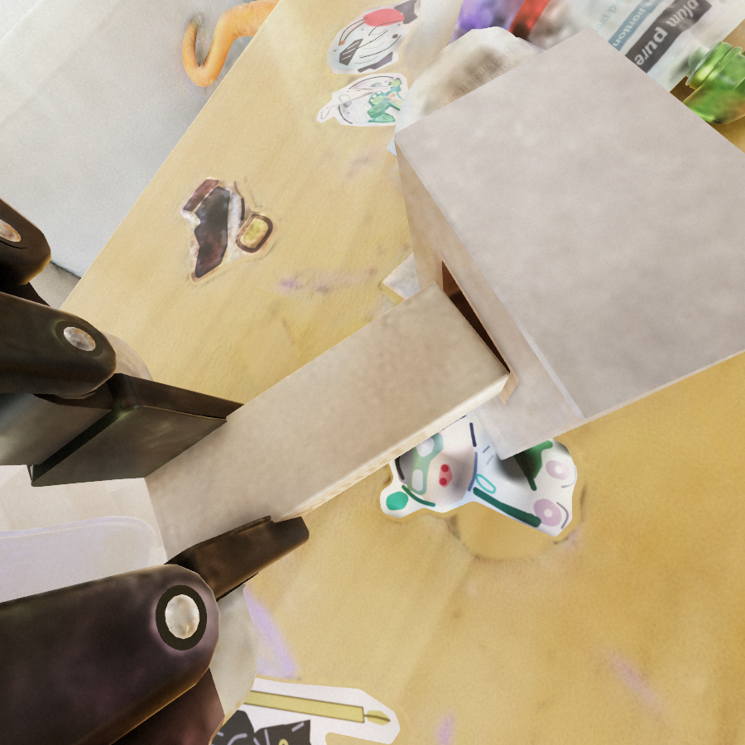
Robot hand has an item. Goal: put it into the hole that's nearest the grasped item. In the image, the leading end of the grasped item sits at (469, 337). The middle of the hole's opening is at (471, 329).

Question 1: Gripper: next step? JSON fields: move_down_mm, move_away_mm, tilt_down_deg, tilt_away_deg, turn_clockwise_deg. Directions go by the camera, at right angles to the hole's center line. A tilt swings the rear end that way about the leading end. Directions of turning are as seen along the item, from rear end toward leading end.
{"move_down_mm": -1.4, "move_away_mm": 2.0, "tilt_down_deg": -7, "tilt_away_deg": 2, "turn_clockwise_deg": -1}
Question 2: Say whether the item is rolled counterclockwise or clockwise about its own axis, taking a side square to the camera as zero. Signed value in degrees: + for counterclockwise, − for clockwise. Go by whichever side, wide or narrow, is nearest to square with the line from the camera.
17.0
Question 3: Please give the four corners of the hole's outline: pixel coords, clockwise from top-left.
(441, 258), (510, 371), (499, 393), (443, 299)
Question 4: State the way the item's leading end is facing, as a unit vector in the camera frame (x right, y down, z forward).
[0.84, -0.54, -0.06]
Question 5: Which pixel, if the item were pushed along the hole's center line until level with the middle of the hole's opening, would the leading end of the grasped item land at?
(476, 334)
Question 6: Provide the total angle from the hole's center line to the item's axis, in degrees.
7.3
